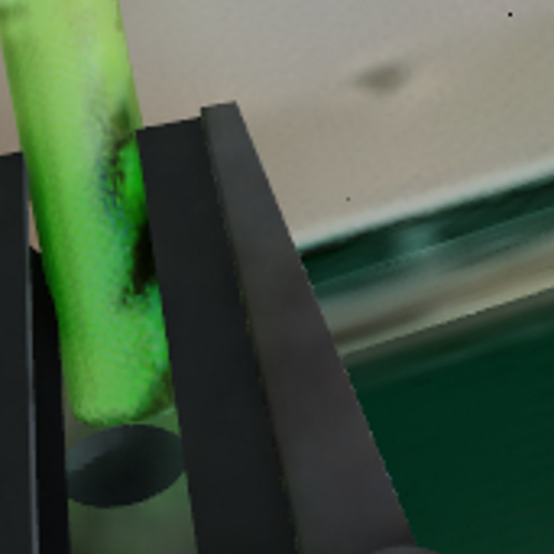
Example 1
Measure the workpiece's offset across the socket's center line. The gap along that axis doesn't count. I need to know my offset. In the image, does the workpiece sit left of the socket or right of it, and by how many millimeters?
Right of it, 3 mm

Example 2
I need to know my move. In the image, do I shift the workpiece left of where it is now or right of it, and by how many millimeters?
Left of it, 3 mm

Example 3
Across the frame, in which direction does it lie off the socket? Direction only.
right

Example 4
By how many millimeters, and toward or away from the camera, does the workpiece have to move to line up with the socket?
4 mm toward the camera.

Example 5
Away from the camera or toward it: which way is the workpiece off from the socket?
away

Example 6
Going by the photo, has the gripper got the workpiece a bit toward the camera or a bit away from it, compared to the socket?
A bit away from the camera, 4 mm.

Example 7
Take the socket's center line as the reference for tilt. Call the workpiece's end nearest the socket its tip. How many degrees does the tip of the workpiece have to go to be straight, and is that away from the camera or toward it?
19°, away from the camera
